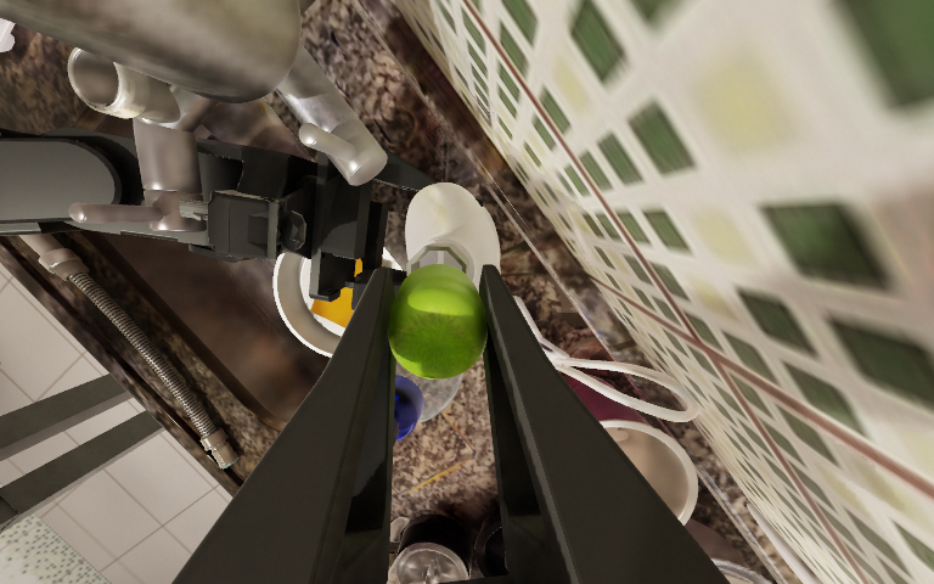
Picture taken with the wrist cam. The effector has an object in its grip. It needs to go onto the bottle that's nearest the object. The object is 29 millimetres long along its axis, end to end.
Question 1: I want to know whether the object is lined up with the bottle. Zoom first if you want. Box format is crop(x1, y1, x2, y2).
crop(320, 220, 500, 400)
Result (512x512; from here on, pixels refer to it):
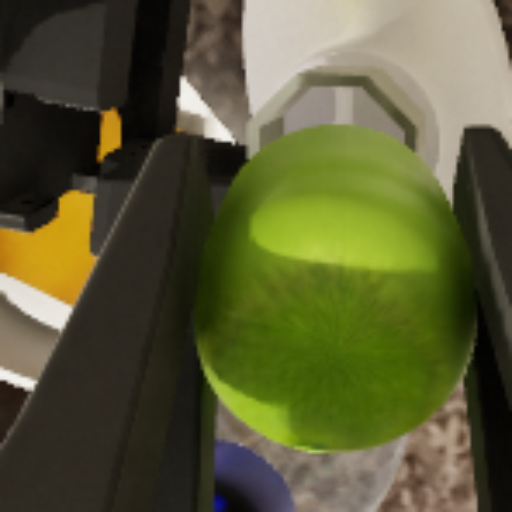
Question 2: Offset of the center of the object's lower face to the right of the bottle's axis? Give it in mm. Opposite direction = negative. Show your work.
Leading end at (336, 238), bottle at (331, 159)
Gap along the axis ≈ 4.8 mm
Pushed straight on, it lands at (344, 227)
Its miss has a component of 11.8 px right
Scale that way ≈ 8.48 px/mm
Offset = 11.8 / 8.48 = 1.4 mm
Answer: 1.4
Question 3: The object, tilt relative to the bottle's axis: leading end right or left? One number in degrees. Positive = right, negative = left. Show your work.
Leading end at (336, 238)
20 mm back along its center line: (337, 310)
If it were straight, that would be at (296, 294)
The difference has a component of 39.9 px right
At about 10.84 px/mm, that's 39.9 / 10.84 = 3.7 mm
Its rear end leans asin(3.7 / 20) = 11° that way, so its leading end points left
Answer: -11
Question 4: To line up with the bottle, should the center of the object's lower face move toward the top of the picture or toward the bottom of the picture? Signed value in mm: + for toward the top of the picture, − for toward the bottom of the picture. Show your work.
Leading end at (336, 238), bottle at (331, 159)
Gap along the axis ≈ 4.8 mm
Pushed straight on, it lands at (344, 227)
Its miss has a component of 67.3 px toward the bottom of the picture
Scale that way ≈ 8.4 px/mm
Offset = 67.3 / 8.4 = 8.0 mm
Answer: 8.0
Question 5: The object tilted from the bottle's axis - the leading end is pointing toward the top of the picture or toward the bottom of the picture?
Up
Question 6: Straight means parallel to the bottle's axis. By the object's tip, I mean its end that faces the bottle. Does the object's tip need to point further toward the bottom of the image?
Yes
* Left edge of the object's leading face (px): (217, 242)
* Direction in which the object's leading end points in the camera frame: [-0.09, -0.29, 0.95]
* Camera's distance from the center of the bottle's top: 10.5 cm
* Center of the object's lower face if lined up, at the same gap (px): (322, 167)
